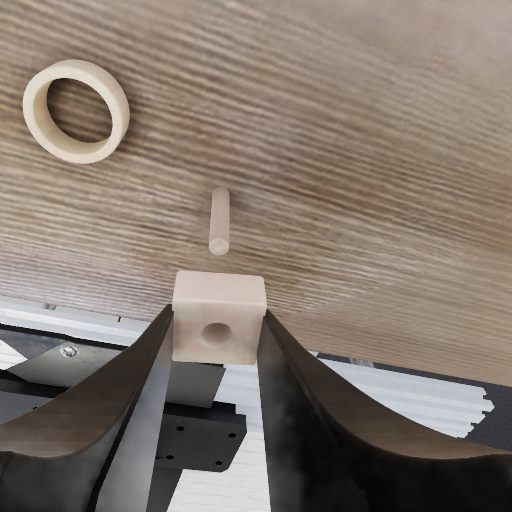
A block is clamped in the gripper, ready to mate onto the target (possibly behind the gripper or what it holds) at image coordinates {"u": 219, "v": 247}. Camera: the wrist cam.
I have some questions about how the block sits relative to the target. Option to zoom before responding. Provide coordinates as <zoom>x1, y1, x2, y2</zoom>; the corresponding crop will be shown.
<zoom>140, 200, 300, 360</zoom>
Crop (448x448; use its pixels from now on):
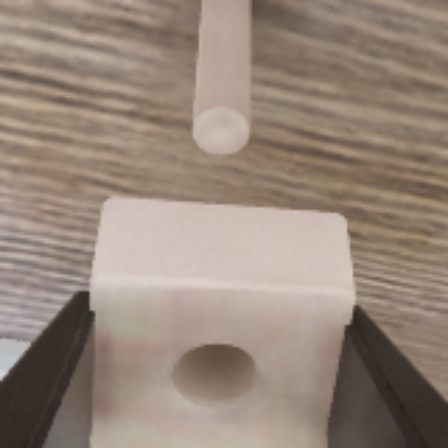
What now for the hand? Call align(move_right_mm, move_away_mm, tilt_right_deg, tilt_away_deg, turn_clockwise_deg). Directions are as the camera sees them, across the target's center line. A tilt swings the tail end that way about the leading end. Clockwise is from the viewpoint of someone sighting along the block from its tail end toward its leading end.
align(-0.4, -3.8, 0, 1, 0)
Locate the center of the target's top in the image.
(221, 132)
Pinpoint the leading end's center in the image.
(217, 292)
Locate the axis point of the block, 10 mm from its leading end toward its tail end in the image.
(216, 346)
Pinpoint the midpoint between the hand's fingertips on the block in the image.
(208, 318)
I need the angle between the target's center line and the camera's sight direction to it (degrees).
34 deg
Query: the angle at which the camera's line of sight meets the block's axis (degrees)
41 deg
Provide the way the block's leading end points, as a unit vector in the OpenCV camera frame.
[-0.06, -0.56, 0.83]
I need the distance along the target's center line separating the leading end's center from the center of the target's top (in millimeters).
31.8 mm
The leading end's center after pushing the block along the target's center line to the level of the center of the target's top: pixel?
(222, 153)
